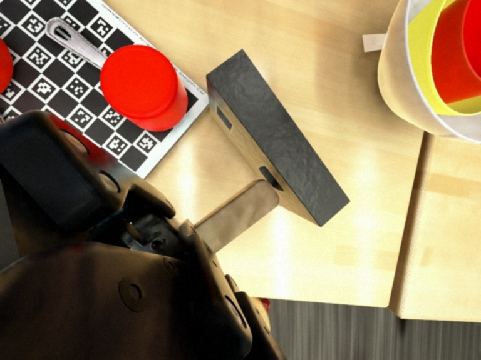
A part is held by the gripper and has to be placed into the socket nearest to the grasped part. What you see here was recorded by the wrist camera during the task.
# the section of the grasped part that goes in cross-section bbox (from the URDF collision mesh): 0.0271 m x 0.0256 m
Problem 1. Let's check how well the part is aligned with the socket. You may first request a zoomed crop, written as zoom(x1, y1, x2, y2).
zoom(180, 110, 330, 260)
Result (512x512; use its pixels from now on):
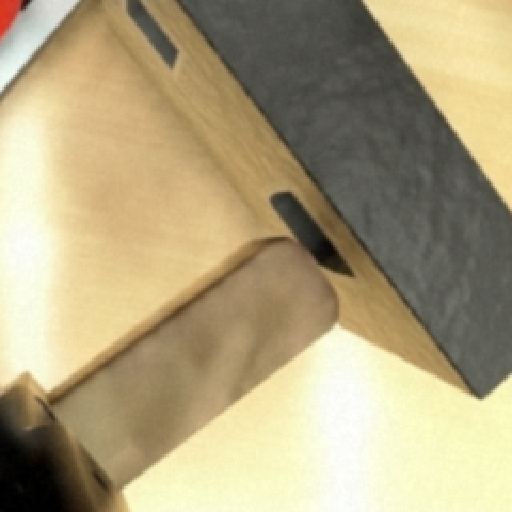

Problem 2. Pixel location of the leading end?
(298, 269)

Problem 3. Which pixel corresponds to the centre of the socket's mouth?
(307, 233)

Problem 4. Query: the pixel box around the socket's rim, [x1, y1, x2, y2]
[269, 191, 354, 277]

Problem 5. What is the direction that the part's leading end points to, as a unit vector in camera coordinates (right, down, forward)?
[0.76, -0.57, 0.31]

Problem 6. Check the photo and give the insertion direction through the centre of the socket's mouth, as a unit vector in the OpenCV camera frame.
[0.77, -0.63, 0.08]

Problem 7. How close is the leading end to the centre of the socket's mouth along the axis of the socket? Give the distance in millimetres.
9 mm

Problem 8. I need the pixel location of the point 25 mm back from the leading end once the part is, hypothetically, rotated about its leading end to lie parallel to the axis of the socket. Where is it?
(220, 333)

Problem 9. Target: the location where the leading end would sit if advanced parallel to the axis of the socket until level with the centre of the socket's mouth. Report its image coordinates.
(325, 246)

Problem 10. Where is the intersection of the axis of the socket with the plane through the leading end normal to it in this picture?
(281, 255)

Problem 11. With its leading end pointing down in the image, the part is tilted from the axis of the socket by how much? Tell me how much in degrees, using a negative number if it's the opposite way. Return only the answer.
0.5

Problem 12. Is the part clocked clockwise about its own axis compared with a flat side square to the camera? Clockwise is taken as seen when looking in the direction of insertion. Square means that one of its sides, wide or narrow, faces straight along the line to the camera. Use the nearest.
Yes

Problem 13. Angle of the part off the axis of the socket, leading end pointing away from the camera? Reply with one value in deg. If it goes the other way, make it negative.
13.5

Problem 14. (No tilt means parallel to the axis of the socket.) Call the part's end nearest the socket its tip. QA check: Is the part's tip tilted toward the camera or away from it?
The tip is tilted 13.5° away from the camera.

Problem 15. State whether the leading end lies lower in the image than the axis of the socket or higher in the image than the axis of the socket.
Lower

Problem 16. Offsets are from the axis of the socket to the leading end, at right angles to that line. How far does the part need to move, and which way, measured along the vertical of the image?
5 mm toward the top

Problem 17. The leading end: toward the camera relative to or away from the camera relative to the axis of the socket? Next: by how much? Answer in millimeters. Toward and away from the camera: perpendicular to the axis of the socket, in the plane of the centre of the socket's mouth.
Unclear from this view: probably between 12 mm toward and 1 mm toward. A closer look or another angle would help.
